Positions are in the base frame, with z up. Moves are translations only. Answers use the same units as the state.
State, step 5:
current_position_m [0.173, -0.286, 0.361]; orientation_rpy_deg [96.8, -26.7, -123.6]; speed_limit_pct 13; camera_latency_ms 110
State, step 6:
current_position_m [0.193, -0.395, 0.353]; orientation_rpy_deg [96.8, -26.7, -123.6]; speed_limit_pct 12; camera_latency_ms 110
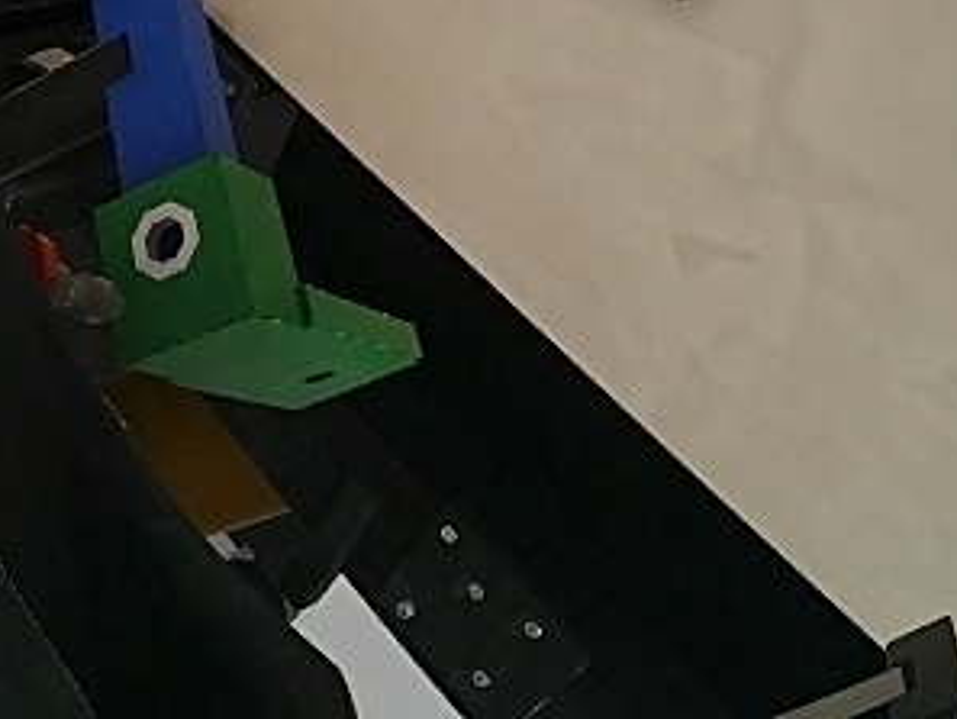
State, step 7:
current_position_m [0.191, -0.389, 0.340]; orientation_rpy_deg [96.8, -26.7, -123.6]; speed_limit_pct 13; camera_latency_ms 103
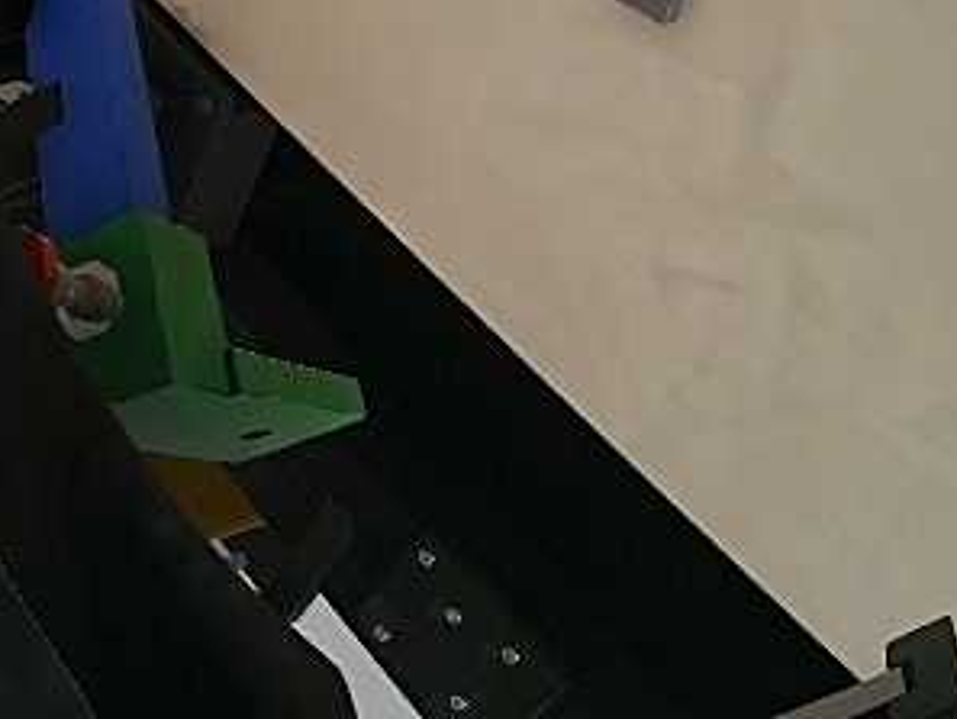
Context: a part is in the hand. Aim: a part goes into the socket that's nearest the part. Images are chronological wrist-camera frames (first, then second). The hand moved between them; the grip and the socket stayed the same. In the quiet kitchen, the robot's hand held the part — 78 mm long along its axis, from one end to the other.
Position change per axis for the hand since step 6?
[-0.002, 0.006, -0.013]

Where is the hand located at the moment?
[0.191, -0.389, 0.340]
